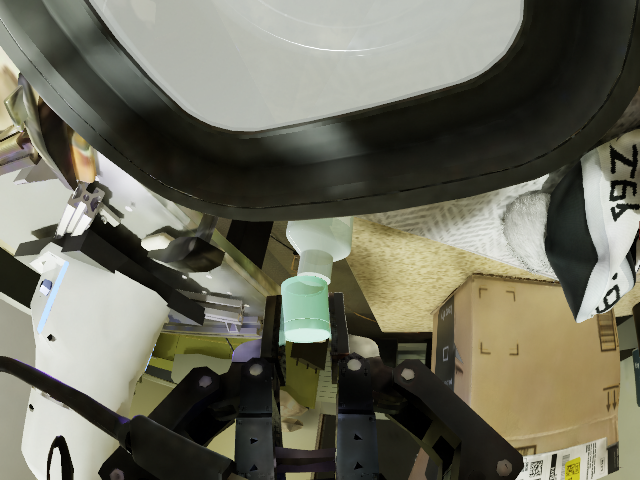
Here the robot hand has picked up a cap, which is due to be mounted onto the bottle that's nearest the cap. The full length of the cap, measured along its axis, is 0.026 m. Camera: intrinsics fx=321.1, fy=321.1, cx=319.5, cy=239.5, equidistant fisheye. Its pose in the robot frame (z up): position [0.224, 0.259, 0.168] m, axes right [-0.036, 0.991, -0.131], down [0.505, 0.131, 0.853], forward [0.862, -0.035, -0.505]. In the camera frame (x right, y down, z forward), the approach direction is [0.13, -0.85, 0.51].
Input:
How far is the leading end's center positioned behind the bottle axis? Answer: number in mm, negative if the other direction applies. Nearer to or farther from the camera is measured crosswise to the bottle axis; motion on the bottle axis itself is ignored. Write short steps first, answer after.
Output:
Leading end at (304, 285), bottle at (313, 279)
Gap along the axis ≈ 7.5 mm
Pushed straight on, it lands at (306, 271)
Its miss has a component of 6.7 px toward the viewer
Scale that way ≈ 0.8 px/mm
Offset = 6.7 / 0.8 = 8.4 mm
=> -8.4
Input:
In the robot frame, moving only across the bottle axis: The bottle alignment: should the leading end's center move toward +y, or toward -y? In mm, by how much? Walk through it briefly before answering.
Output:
Move to the right ≈ 4.0 mm, along [0.05, 1.00, 0.00]
Move away from the viewer ≈ 8.4 mm, along [1.00, -0.05, 0.00]
y: 4.0 × 1.0 + 8.4 × -0.05 = 3.6 mm
=> +y, 3.6 mm
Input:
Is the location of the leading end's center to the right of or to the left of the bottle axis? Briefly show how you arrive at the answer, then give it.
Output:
Leading end at (304, 285), bottle at (313, 279)
Gap along the axis ≈ 7.5 mm
Pushed straight on, it lands at (306, 271)
Its miss has a component of 7.9 px to the left
Scale that way ≈ 1.98 px/mm
Offset = 7.9 / 1.98 = 4.0 mm
=> left
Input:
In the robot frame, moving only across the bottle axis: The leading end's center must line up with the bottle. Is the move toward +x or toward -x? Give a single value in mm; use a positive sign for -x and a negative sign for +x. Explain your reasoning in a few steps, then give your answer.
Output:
Move to the right ≈ 4.0 mm, along [0.05, 1.00, 0.00]
Move away from the viewer ≈ 8.4 mm, along [1.00, -0.05, 0.00]
x: 4.0 × 0.05 + 8.4 × 1.0 = 8.6 mm
=> -8.6
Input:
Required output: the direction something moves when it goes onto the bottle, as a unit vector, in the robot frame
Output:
[0.00, 0.00, -1.00]
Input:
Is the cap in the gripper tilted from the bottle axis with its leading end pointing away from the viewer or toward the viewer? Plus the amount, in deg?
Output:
away, 4°
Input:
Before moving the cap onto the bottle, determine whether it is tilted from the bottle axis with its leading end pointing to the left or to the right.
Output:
left
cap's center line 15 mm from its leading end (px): (305, 314)
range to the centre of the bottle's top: 16.6 cm
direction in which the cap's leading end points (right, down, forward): [-0.05, -0.83, 0.55]
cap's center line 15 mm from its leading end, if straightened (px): (299, 315)
